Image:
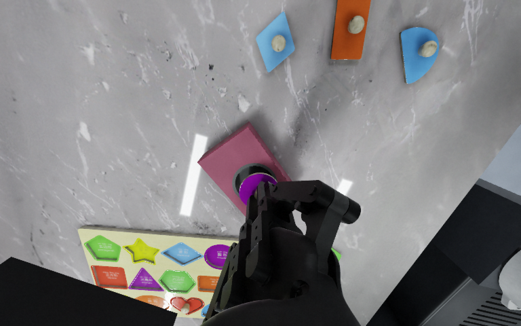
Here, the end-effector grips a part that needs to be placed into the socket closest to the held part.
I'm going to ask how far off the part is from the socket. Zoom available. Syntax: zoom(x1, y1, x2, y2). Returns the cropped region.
zoom(190, 120, 290, 220)
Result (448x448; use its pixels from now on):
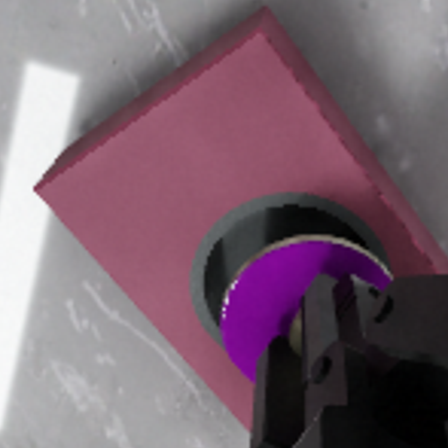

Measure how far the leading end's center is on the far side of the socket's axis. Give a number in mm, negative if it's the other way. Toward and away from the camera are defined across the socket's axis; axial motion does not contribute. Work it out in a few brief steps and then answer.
Leading end at (311,315), socket at (291,286)
Gap along the axis ≈ 10.4 mm
Pushed straight in, it lands at (311,294)
Its miss has a component of 7.1 px farther from the camera
Scale that way ≈ 3.61 px/mm
Offset = 7.1 / 3.61 = 2.0 mm
Answer: 2.0

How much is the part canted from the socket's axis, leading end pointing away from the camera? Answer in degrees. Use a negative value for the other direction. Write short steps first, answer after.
Leading end at (311,315)
10 mm back along its center line: (314,339)
If it were straight, that would be at (311,338)
The difference has a component of 0.5 px farther from the camera
At about 3.86 px/mm, that's 0.5 / 3.86 = 0.1 mm
Its tail end leans asin(0.1 / 10) = 1° that way, so its leading end points closer to the camera
Answer: -1

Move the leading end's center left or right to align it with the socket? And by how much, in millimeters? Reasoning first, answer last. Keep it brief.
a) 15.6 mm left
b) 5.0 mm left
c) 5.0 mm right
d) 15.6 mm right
Leading end at (311,315), socket at (291,286)
Gap along the axis ≈ 10.4 mm
Pushed straight in, it lands at (311,294)
Its miss has a component of 20.6 px right
Scale that way ≈ 4.09 px/mm
Offset = 20.6 / 4.09 = 5.0 mm
Answer: b

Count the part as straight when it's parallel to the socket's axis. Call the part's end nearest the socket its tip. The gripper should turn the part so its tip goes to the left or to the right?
So the tip goes to the right.

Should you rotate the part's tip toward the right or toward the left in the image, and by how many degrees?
Toward the right, 4°

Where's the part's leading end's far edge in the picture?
(309,391)

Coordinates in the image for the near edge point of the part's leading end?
(314,234)

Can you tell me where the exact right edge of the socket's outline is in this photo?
(379,288)

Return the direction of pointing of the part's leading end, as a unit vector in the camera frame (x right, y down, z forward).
[-0.07, -0.39, 0.92]
